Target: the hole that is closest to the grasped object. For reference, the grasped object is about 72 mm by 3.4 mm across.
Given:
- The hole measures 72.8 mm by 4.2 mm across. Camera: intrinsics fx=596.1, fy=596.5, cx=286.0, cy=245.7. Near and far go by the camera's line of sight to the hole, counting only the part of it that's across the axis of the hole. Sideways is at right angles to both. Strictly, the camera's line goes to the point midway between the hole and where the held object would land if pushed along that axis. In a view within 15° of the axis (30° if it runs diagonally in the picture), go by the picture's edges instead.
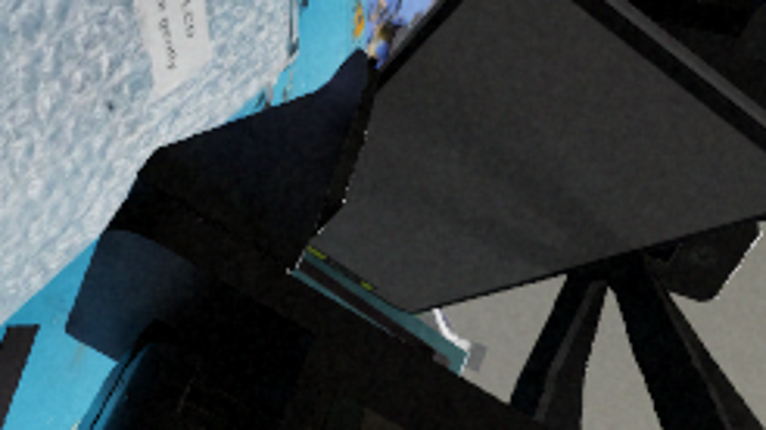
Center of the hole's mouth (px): (357, 302)
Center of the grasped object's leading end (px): (332, 265)
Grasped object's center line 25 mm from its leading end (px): (361, 249)
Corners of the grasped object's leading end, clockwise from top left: (266, 216), (401, 304), (397, 312), (261, 223)
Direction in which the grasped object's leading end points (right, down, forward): [-0.31, 0.24, 0.92]
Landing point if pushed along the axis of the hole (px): (332, 265)
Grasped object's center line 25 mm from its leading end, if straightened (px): (359, 249)
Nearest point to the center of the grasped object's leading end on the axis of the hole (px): (357, 302)
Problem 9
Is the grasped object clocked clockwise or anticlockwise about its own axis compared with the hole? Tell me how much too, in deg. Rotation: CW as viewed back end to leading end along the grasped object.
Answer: 2 degrees anticlockwise
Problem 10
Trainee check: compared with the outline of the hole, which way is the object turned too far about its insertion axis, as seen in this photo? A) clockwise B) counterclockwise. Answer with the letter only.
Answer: B
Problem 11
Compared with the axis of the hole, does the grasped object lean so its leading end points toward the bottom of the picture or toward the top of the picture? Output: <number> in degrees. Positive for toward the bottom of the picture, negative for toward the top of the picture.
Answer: 0
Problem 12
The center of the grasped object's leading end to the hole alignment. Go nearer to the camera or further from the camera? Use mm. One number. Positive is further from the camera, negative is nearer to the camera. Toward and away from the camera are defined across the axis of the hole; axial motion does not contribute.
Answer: +2.4
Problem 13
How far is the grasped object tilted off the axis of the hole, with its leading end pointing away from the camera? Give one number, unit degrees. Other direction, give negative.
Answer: -1
